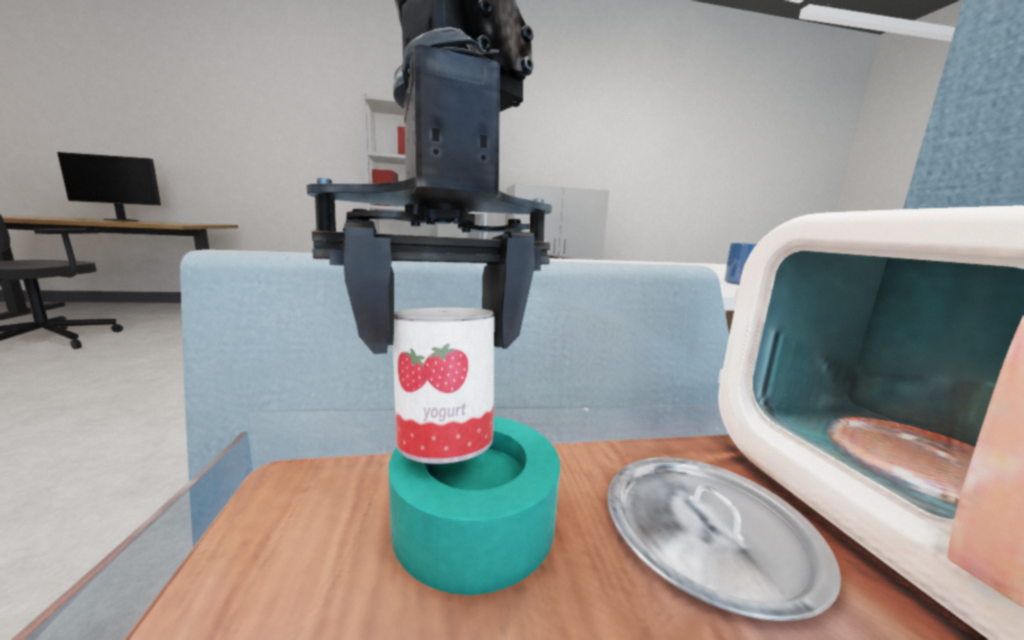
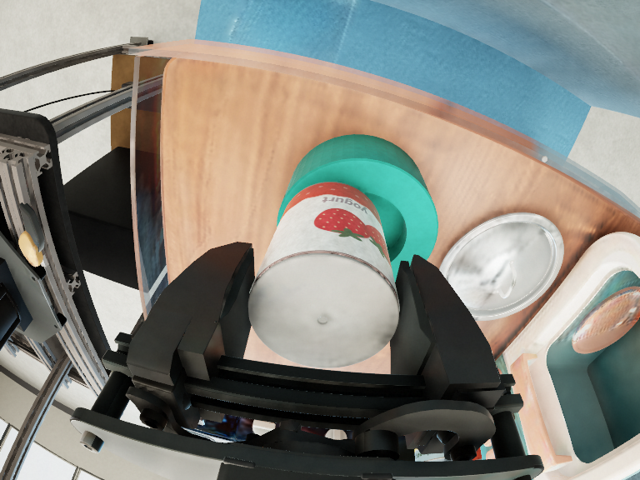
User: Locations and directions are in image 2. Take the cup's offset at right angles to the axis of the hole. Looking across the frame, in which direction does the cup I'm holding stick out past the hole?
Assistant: To the left.
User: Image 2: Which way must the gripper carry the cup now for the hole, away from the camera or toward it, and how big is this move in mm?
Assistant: Away from the camera, 7.8 mm.
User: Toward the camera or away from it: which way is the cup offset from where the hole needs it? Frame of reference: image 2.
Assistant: Toward
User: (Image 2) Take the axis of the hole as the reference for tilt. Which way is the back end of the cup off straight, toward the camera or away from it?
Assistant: Toward the camera, by 7.7°.
